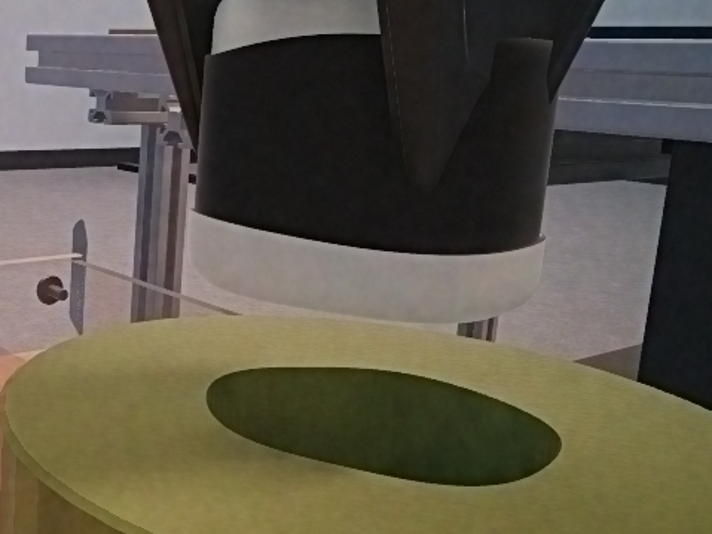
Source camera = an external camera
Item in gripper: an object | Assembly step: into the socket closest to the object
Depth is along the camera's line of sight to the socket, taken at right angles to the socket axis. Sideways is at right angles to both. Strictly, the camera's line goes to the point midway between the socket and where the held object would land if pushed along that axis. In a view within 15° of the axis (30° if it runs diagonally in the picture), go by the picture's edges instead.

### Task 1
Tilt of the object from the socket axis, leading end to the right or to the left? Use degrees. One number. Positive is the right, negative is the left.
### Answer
0

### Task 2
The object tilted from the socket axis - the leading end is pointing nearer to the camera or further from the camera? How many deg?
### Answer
0°
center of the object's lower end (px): (352, 285)
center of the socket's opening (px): (374, 413)
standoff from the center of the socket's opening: 14.2 mm
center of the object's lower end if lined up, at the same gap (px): (388, 287)
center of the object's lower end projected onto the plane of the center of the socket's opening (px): (339, 411)
